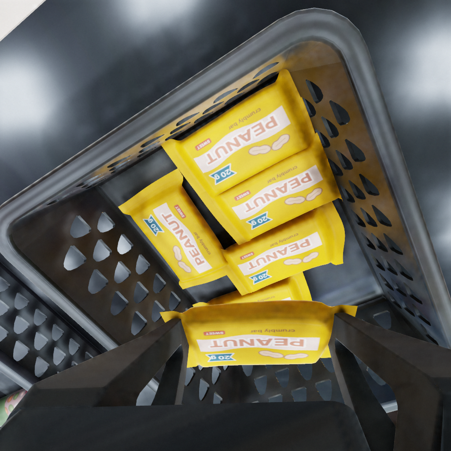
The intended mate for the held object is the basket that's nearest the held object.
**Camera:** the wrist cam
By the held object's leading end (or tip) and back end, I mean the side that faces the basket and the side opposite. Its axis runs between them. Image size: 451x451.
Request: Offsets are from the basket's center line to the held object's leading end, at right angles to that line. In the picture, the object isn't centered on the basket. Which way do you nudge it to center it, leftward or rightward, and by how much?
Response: Rightward, 1.7 mm
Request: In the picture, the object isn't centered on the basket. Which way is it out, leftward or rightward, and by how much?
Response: Leftward, 1.7 mm
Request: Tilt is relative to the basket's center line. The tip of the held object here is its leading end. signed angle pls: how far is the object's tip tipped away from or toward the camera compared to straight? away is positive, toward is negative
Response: -8°
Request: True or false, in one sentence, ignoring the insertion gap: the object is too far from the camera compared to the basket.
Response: False, it is not too far from the camera.
